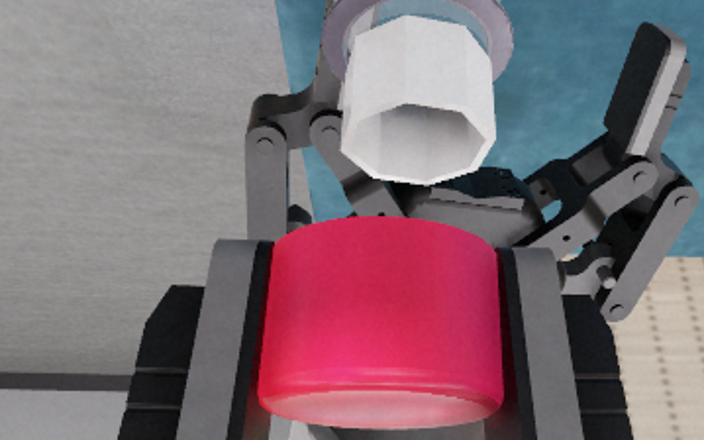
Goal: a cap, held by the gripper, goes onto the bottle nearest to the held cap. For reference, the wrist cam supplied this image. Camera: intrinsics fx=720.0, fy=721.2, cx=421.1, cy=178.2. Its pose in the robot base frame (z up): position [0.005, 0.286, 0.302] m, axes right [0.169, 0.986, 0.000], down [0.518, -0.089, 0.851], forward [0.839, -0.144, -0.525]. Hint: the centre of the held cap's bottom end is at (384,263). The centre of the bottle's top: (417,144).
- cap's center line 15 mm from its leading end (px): (381,377)
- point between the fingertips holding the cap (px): (382,319)
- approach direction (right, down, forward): [0.00, -0.85, 0.53]
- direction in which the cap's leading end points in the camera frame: [0.01, -0.89, 0.46]
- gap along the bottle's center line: 23.1 mm
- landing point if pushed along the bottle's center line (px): (389,122)

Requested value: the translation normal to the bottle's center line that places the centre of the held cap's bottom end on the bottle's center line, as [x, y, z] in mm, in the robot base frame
[6.6, 3.1, 0.0]

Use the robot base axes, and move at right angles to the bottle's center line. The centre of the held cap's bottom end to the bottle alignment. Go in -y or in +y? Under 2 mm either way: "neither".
+y

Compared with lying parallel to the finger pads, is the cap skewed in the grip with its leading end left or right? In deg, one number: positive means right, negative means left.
1

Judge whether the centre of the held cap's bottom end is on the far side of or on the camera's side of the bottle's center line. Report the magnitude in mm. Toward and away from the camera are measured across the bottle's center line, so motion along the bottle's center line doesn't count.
camera's side, 5.9 mm

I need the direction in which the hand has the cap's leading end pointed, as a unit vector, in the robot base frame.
[-0.07, 0.02, -1.00]

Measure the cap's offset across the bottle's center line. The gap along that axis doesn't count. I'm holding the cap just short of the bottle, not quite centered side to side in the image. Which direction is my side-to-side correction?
Rightward.

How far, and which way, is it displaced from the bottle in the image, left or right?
4.3 mm left

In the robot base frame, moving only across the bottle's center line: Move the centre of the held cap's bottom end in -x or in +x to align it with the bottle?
+x

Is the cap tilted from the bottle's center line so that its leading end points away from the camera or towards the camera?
towards

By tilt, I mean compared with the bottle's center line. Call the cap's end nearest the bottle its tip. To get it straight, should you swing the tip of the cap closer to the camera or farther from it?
farther
